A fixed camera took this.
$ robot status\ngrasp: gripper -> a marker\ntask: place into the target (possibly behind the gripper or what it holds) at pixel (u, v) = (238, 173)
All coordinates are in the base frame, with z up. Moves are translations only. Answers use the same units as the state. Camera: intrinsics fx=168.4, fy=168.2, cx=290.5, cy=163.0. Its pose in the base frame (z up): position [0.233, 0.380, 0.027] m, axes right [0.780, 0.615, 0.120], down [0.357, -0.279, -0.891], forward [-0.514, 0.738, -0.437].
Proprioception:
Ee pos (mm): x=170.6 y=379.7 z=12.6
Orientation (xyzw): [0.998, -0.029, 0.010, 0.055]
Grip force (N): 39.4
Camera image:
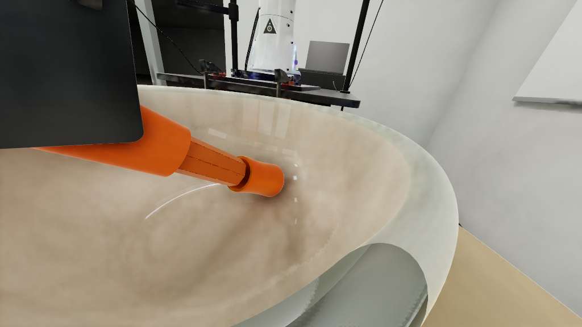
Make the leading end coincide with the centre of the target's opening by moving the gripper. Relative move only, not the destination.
x=0.1 y=1.5 z=-1.1

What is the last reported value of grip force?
39.4 N
